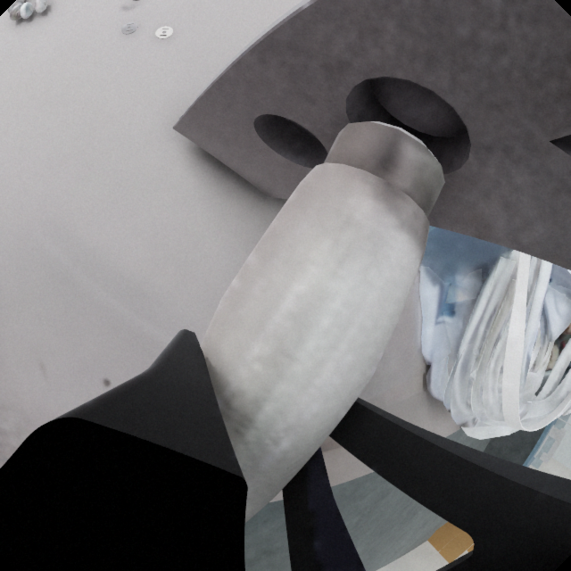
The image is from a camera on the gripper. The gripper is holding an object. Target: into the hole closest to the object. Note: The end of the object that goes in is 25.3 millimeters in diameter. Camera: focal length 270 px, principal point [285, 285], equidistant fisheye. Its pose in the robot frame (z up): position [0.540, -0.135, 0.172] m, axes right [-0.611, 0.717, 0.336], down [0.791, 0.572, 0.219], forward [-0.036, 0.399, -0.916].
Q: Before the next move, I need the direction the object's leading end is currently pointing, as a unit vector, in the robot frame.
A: [-0.98, -0.20, 0.05]
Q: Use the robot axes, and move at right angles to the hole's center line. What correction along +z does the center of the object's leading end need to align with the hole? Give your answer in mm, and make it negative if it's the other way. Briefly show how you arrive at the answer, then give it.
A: Move right ≈ 0.1 mm, along [-0.12, 0.85, 0.50]
Move farther from the camera ≈ 1.8 mm, along [-0.07, 0.50, -0.86]
z: 0.1 × 0.5 + 1.8 × -0.86 = -1.5 mm
Answer: -1.5
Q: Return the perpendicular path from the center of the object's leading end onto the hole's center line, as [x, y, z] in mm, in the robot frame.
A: [-0.1, 1.0, -1.5]
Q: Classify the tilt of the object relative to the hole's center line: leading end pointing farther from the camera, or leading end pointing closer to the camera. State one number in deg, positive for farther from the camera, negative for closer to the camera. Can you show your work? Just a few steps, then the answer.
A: If it were straight, the object would be seen about 56° from end-on
It's seen about 60° from end-on
Its rear end leans 60 - 56 = 4° farther from the camera, so its leading end points closer to the camera
Answer: -4
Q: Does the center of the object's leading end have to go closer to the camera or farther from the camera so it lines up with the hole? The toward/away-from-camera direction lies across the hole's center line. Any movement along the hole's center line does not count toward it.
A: Farther
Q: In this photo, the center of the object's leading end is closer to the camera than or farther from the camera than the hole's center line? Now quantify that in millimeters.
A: 1.8 mm closer
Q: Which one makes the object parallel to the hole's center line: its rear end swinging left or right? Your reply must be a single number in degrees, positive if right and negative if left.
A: -1
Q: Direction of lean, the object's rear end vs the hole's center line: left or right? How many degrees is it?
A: 1° right
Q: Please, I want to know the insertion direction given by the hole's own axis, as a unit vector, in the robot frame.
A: [-0.99, -0.14, 0.00]
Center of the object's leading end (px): [394, 152]
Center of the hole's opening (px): [405, 131]
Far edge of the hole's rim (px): [390, 161]
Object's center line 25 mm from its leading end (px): [338, 262]
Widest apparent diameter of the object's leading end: 107 px
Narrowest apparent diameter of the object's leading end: 52 px
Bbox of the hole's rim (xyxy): [345, 76, 470, 174]
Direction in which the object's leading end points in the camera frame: [0.47, -0.88, -0.09]
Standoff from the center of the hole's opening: 8.3 mm
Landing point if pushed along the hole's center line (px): [407, 126]
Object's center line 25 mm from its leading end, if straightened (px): [336, 259]
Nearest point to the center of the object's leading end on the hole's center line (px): [392, 157]
